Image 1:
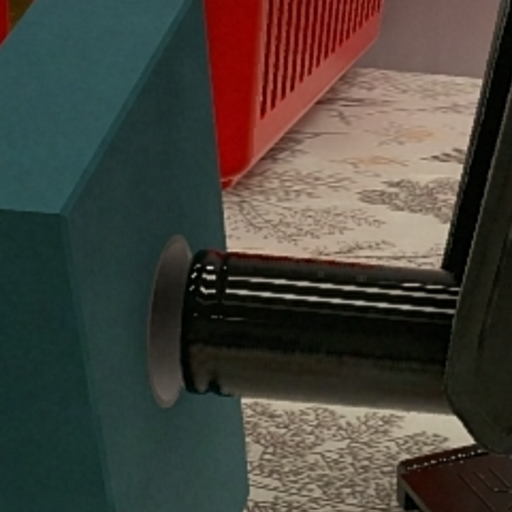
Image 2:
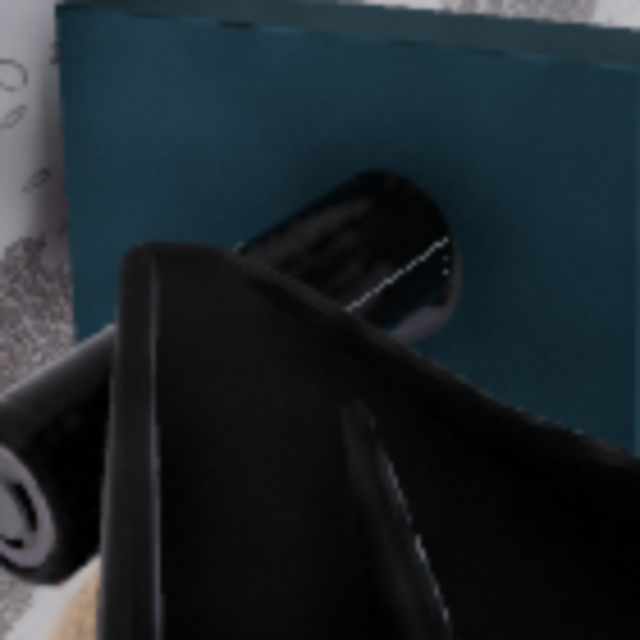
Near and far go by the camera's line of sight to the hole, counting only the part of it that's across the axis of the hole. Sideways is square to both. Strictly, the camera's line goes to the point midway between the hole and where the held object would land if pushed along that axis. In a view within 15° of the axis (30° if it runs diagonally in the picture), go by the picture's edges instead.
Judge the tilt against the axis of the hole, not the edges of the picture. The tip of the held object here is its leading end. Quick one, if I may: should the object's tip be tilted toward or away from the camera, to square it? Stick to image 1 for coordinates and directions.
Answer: Away
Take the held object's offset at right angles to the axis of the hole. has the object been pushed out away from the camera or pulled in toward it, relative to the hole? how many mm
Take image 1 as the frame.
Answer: pulled in toward the camera, 6.8 mm
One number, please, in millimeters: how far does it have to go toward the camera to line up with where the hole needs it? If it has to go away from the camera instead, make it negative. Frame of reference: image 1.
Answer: -6.8 mm
